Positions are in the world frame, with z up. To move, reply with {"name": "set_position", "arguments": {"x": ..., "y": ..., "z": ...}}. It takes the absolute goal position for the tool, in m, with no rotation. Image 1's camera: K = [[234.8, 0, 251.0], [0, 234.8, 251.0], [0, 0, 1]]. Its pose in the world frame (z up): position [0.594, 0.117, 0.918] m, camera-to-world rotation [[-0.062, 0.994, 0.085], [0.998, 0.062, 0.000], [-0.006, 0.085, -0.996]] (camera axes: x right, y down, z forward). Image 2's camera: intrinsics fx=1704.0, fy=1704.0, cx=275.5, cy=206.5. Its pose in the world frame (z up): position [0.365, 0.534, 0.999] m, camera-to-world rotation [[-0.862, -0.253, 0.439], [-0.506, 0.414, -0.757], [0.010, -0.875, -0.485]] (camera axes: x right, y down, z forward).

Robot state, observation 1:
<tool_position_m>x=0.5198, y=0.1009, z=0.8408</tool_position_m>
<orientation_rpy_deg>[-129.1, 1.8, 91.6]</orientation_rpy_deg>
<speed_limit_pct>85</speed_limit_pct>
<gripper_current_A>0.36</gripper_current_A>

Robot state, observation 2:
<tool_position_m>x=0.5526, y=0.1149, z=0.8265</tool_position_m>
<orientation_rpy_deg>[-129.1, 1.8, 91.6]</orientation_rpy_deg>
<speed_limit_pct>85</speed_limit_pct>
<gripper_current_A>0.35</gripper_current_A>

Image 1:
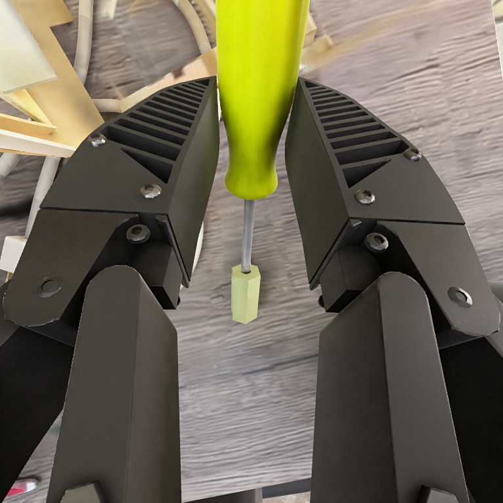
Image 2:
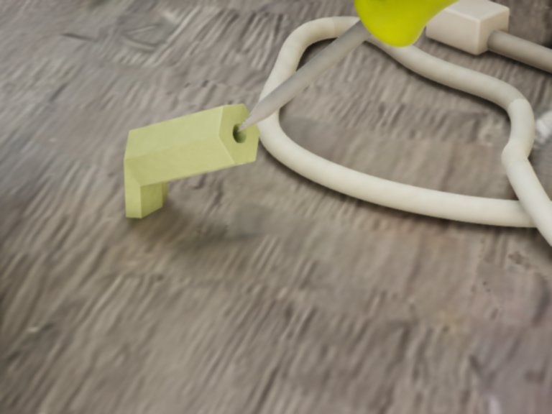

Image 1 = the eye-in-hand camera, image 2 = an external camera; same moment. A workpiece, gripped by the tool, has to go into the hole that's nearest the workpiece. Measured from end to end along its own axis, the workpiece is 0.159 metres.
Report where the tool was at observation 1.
x=0.5198, y=0.1009, z=0.8408
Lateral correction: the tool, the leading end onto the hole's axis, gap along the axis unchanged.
{"name": "set_position", "arguments": {"x": 0.5519, "y": 0.1151, "z": 0.8251}}
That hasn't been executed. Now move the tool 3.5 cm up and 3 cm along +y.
{"name": "set_position", "arguments": {"x": 0.5526, "y": 0.1449, "z": 0.8615}}
